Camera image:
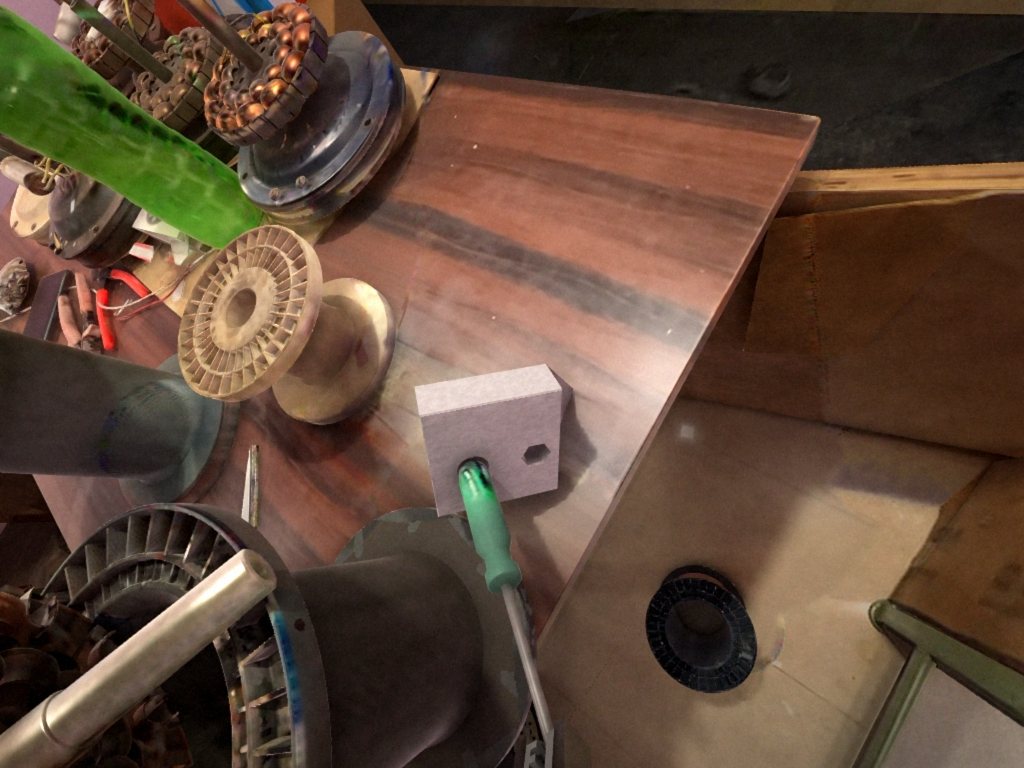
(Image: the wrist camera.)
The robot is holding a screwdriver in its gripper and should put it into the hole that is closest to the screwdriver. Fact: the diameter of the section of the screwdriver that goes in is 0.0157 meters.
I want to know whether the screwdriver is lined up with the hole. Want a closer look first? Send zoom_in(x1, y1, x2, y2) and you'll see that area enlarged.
zoom_in(400, 410, 530, 540)
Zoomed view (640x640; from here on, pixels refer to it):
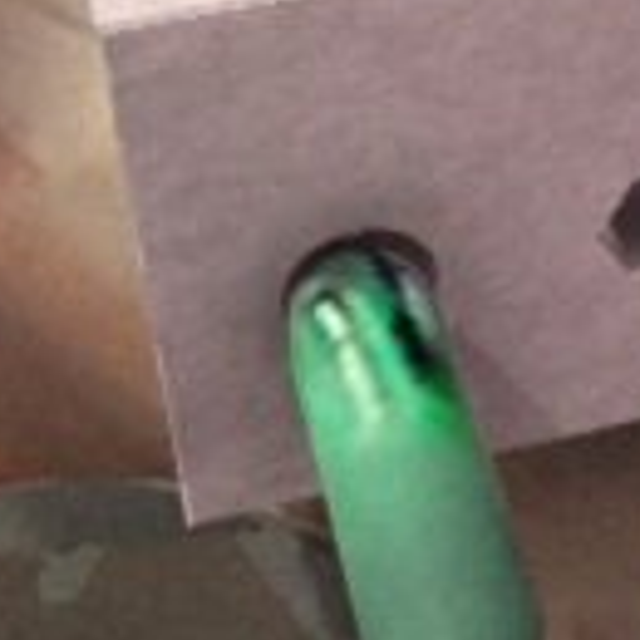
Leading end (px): (353, 287)
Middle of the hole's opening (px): (360, 290)
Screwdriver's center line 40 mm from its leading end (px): (445, 594)
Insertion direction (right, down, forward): [-0.27, -0.54, 0.80]
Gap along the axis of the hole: 2 mm
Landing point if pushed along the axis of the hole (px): (348, 272)

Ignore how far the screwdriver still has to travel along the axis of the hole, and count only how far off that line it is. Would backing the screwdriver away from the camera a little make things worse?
No

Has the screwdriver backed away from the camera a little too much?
No

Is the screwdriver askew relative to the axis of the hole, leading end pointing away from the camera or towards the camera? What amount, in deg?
Away, 1°

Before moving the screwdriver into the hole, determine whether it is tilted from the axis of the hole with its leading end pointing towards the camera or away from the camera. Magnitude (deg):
Away, 1°
